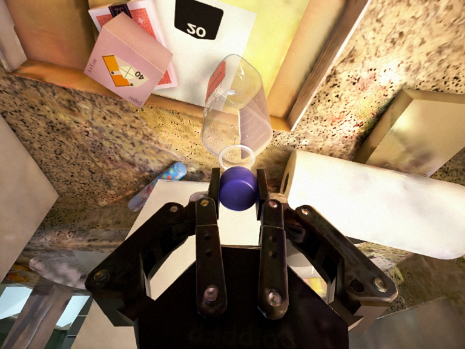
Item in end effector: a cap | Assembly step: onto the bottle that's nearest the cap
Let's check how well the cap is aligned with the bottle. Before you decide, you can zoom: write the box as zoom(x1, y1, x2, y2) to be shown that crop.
zoom(190, 140, 290, 240)
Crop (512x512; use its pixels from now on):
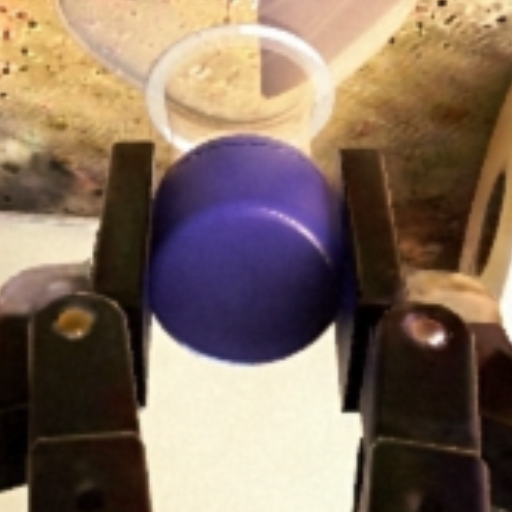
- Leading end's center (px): (244, 212)
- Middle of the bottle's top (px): (241, 177)
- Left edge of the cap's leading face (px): (152, 214)
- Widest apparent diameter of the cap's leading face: 183 px
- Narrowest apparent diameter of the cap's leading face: 157 px
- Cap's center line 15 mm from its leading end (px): (245, 265)
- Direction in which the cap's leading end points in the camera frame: [0.01, -0.49, 0.87]
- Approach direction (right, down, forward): [-0.01, -0.75, 0.67]
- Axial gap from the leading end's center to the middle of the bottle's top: 8.3 mm
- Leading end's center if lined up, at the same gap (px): (242, 216)
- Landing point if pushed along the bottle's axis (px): (243, 173)
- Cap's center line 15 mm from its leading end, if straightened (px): (246, 289)
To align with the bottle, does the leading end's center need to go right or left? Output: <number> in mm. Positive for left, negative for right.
+0.3
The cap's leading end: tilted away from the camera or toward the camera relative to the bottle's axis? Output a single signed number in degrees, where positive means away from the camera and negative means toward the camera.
+19
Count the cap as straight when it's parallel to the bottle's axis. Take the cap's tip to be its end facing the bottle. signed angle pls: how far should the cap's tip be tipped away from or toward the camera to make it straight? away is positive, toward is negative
-19°
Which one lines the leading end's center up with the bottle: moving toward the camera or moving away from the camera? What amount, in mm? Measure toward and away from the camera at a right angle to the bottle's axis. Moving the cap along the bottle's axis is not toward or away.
0.8 mm away
